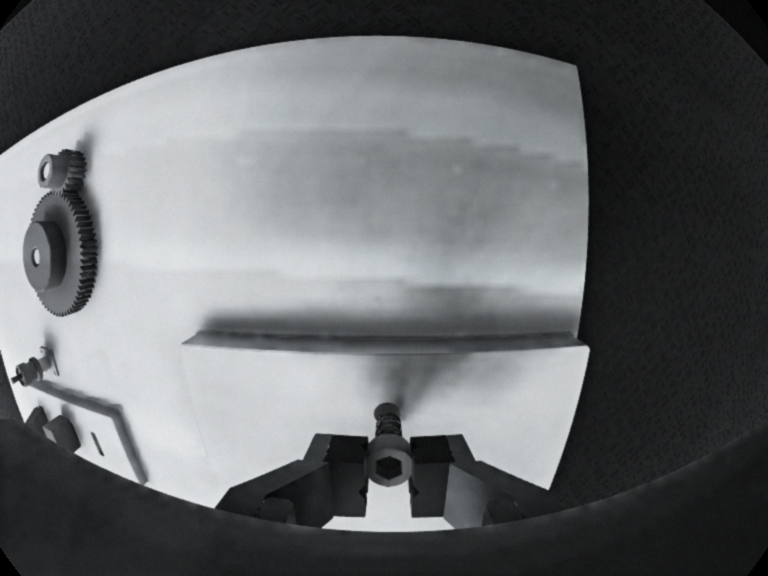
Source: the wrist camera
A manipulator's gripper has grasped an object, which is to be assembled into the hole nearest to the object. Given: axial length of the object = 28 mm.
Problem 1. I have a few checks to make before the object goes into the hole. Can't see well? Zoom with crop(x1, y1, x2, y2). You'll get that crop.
crop(330, 380, 450, 500)
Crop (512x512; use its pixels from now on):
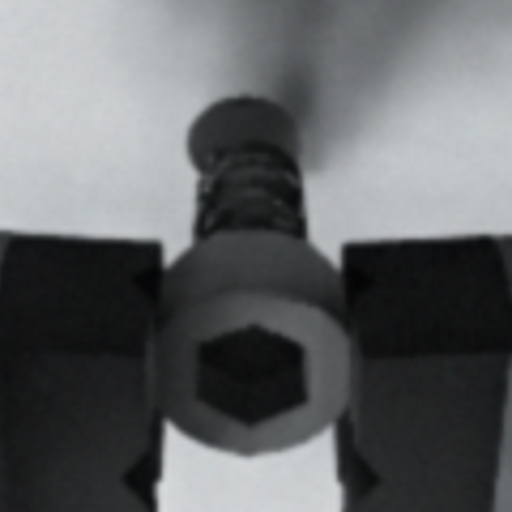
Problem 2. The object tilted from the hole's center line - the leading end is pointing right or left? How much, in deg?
right, 1 deg
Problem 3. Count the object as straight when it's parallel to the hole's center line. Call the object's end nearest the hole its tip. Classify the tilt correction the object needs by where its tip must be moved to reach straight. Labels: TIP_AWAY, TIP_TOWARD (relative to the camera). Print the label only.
TIP_TOWARD
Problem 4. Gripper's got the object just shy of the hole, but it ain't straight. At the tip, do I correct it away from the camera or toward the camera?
Toward
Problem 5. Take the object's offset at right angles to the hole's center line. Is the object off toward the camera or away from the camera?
away from the camera
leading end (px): (250, 184)
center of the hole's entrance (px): (245, 144)
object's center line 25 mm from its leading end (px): (251, 348)
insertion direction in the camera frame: [-0.01, -0.18, 0.98]
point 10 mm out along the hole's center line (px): (247, 216)
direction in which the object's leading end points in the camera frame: [0.01, -0.02, 1.00]
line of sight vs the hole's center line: 33 deg
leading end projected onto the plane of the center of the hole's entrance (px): (249, 167)
